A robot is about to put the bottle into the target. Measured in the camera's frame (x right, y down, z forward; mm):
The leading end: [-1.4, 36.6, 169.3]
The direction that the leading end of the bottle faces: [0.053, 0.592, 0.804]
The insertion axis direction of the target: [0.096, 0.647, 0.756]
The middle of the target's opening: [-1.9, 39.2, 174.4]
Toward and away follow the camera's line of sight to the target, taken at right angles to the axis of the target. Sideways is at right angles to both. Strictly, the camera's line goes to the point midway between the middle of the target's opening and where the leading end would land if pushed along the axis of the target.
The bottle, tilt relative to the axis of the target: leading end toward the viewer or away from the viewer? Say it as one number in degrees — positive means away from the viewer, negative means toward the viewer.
5
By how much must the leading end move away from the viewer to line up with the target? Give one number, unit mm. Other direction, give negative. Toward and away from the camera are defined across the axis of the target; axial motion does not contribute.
1.6
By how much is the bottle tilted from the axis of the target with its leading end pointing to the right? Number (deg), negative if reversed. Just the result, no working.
-2
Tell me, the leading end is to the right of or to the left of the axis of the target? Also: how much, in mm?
right, 0.7 mm
